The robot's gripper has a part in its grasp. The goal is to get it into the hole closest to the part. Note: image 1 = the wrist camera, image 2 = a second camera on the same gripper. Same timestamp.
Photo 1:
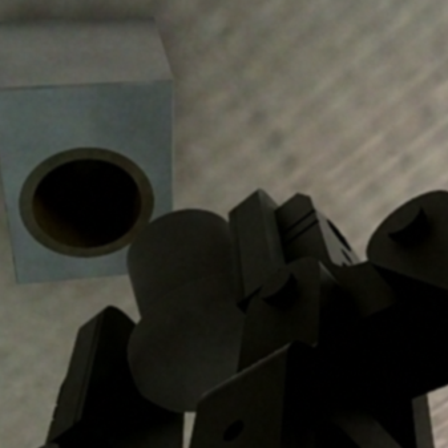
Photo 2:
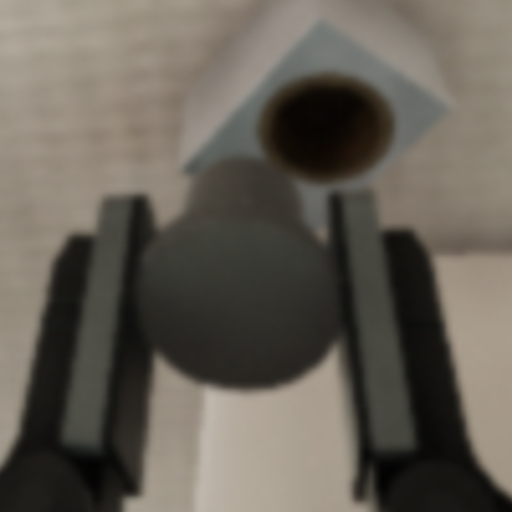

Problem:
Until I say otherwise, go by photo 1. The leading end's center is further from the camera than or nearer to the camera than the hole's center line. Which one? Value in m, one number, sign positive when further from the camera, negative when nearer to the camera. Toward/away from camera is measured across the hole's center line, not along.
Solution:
-0.0056
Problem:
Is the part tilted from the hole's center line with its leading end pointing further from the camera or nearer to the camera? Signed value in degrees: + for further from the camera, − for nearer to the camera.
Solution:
-6.8
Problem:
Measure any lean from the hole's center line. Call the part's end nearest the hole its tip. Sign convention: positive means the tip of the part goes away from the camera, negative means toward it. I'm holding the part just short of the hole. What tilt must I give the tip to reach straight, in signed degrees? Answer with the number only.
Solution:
6.8
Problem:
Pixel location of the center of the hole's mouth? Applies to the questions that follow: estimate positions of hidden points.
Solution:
[87, 205]
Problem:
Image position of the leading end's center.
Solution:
[180, 248]
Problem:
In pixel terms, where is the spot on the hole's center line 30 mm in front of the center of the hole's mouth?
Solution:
[99, 296]
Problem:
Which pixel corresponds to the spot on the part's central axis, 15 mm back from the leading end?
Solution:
[202, 305]
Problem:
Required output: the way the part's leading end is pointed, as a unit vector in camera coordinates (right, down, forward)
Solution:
[-0.31, -0.71, 0.63]
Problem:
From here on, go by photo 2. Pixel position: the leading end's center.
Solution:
[243, 205]
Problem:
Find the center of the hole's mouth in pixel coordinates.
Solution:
[325, 130]
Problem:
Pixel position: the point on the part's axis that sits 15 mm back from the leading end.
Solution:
[240, 257]
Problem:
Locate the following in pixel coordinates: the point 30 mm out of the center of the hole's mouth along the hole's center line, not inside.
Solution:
[340, 233]
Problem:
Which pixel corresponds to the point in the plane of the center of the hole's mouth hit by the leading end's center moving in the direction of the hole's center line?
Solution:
[244, 116]
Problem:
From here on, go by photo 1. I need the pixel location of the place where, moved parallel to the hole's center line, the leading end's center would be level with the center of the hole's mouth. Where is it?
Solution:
[160, 170]
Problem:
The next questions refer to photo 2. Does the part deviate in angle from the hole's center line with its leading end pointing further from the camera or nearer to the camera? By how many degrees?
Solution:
8.7 degrees further
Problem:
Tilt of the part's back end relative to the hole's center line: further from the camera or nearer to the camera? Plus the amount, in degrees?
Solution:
8.7 degrees nearer
